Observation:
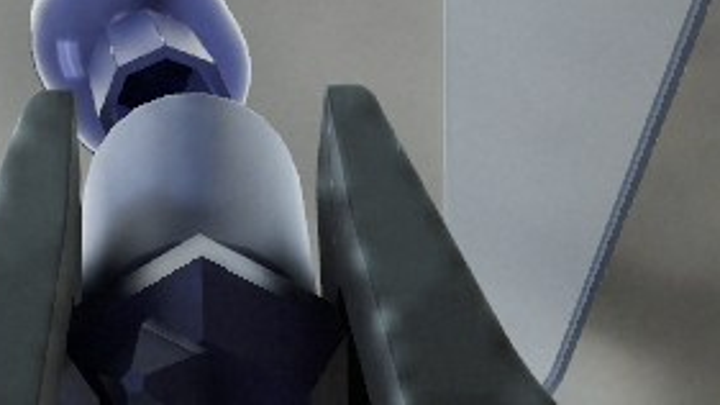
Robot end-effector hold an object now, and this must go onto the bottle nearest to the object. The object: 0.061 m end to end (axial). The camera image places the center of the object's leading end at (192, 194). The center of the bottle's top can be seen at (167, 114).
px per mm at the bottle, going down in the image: 8.6

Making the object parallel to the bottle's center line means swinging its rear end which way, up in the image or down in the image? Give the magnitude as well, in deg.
5 degrees up

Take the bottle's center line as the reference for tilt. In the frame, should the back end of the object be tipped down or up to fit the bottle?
up
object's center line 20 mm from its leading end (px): (196, 267)

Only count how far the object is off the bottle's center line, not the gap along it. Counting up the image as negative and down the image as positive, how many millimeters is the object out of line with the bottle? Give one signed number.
+1.8 mm

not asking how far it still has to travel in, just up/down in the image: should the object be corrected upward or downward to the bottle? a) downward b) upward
b
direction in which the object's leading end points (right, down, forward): [-0.03, -0.17, 0.99]

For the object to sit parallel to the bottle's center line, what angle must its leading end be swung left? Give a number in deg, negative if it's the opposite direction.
4

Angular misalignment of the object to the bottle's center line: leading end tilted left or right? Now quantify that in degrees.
4 degrees right

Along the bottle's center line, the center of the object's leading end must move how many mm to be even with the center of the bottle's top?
Can't tell exactly when looking along the axis: about 19 to 40 mm. A side view would help.

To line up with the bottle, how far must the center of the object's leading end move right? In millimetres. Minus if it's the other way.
0.0
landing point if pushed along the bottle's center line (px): (167, 129)
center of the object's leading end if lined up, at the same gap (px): (192, 176)
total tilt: 7 degrees
